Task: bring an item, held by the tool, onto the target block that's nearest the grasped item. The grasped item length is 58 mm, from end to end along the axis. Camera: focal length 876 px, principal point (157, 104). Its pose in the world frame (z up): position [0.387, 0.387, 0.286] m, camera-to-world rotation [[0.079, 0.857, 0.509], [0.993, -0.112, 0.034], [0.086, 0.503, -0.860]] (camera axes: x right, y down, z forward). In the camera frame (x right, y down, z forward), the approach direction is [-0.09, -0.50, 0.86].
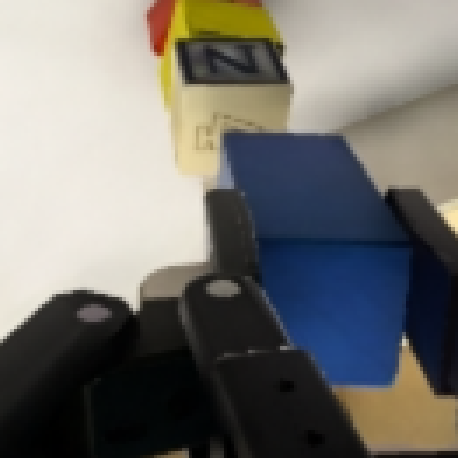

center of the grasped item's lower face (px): (277, 189)
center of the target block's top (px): (234, 131)
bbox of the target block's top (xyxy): [178, 83, 294, 177]
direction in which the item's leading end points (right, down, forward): [-0.01, -0.29, 0.96]
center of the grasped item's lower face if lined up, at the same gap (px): (257, 203)
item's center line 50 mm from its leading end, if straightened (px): (331, 343)
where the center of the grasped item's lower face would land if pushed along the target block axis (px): (252, 118)
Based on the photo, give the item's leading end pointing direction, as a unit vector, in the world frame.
[0.23, 0.05, -0.97]
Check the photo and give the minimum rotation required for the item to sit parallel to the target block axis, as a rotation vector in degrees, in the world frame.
[-3, 14, 0]
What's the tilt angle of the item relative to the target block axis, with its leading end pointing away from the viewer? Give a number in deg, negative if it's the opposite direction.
14
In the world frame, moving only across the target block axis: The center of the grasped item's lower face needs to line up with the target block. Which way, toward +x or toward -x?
+x
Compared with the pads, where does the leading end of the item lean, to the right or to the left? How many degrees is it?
0°
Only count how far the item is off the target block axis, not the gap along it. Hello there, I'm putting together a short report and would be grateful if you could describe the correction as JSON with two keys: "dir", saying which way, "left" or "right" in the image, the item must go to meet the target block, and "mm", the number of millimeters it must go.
{"dir": "left", "mm": 6}
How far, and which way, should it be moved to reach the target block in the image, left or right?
6 mm left
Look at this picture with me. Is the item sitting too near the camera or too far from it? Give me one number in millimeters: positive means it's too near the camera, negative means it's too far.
+2 mm
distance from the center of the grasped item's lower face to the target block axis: 6 mm
